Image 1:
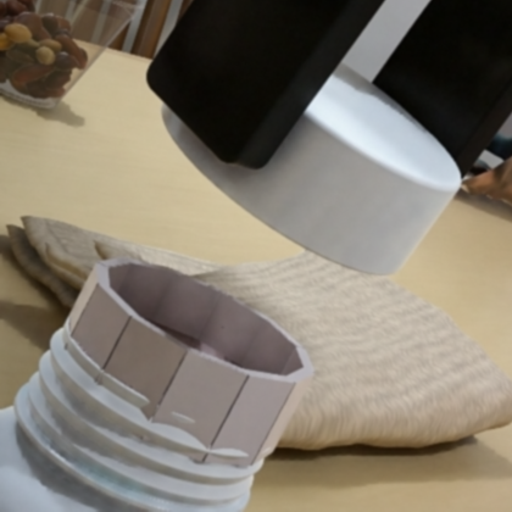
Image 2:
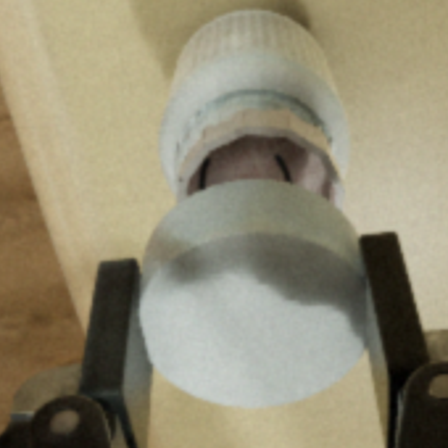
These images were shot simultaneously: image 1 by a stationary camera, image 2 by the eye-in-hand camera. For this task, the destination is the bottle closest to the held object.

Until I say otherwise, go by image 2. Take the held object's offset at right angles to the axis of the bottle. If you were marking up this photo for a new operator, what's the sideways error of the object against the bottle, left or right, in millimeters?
Left, 2 mm

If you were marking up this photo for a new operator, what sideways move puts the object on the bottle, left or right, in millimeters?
Right, 2 mm

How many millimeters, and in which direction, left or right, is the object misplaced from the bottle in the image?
2 mm, left

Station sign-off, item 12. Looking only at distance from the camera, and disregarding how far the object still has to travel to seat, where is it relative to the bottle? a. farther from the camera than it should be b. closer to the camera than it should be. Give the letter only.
a

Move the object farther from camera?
No

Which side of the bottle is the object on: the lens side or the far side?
the far side

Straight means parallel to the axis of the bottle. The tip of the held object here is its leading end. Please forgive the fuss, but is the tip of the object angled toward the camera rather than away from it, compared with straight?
Yes
